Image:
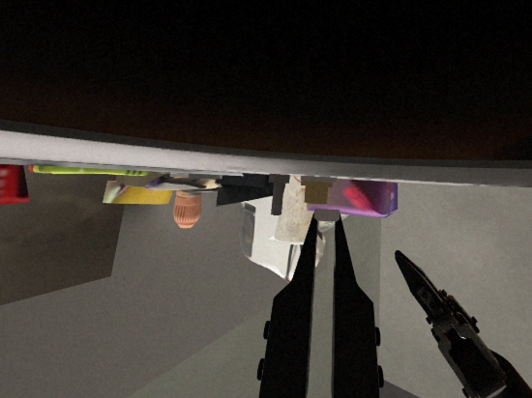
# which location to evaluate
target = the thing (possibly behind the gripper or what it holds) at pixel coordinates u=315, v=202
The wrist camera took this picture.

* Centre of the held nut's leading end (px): x=327, y=209
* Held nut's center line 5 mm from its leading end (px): x=326, y=220
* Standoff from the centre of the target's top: 3.5 mm
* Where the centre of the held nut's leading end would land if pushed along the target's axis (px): x=327, y=201
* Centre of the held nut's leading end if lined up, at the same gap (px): x=315, y=211
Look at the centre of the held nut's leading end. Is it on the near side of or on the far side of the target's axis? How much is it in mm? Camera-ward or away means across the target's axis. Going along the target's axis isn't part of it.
Hard to tell from this view: somewhere between 4.0 mm to the near side and 12.0 mm to the far side. I'd look again from closer, or from another side.
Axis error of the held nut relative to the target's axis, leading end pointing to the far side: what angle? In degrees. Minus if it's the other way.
8
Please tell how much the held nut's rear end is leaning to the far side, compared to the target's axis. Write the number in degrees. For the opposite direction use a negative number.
-8
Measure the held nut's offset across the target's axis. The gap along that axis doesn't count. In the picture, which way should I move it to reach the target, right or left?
left
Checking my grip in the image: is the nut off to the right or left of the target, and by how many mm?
Right, 5.2 mm
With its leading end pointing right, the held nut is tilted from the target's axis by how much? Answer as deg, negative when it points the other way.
-1
